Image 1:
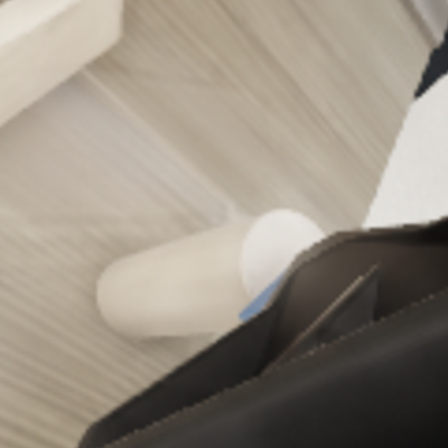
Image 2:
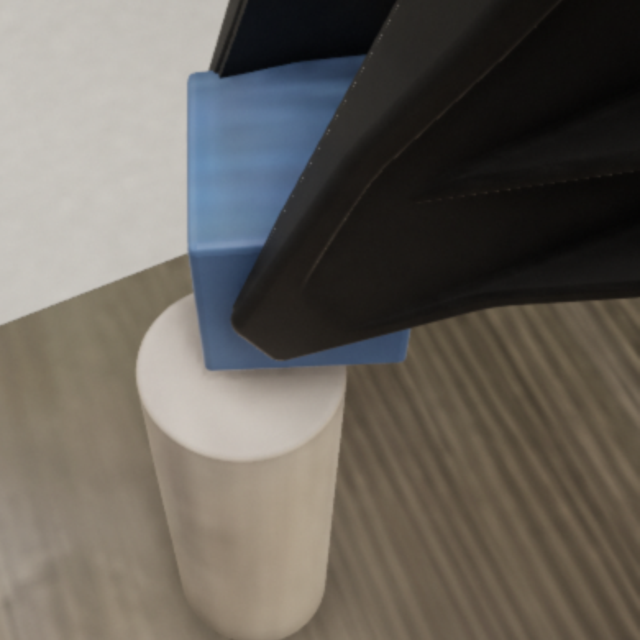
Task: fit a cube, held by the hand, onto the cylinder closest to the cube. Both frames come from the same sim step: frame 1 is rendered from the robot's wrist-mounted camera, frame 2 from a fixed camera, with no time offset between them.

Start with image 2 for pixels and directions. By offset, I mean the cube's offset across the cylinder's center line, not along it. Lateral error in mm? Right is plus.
8.6 mm
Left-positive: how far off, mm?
-8.6 mm
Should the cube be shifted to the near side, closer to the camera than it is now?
Yes
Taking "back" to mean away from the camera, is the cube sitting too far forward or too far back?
too far back
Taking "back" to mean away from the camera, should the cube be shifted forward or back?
forward
